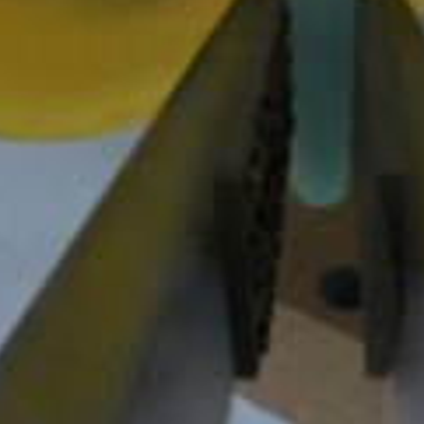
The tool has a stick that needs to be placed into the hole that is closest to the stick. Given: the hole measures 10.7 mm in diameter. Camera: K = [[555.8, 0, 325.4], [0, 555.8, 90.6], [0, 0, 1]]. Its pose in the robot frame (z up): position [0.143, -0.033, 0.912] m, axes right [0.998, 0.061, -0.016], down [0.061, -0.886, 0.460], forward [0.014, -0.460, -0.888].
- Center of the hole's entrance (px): (348, 288)
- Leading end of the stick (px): (321, 190)
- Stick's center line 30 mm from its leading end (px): (321, 33)
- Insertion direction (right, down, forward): [-0.01, 0.89, 0.46]
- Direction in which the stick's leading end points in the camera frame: [0.00, 0.87, 0.49]
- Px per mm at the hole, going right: 4.7
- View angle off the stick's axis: 50 deg
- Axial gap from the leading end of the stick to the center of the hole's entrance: 31.6 mm
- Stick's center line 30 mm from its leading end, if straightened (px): (323, 30)
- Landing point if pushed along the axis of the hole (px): (319, 316)
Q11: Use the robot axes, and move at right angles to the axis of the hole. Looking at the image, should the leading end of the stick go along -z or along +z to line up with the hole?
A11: -z
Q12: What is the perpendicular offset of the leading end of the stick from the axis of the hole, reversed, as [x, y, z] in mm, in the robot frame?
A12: [5.9, 0.3, -7.7]
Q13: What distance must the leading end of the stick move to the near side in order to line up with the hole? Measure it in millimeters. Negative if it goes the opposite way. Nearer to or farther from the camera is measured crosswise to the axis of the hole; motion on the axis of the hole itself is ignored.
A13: -7.8
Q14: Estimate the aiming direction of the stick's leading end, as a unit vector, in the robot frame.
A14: [0.06, -1.00, -0.04]
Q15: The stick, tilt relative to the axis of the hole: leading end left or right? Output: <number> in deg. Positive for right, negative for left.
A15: 1
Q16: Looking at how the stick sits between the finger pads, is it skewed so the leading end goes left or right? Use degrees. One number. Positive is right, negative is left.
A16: 0
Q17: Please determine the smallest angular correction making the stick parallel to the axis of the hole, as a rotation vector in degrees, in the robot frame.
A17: [-2, 0, -1]
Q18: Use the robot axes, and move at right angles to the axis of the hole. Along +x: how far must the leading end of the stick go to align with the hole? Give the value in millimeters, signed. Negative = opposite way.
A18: 5.9
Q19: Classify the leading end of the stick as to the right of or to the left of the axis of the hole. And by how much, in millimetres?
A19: Left, 5.7 mm
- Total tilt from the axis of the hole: 2 deg
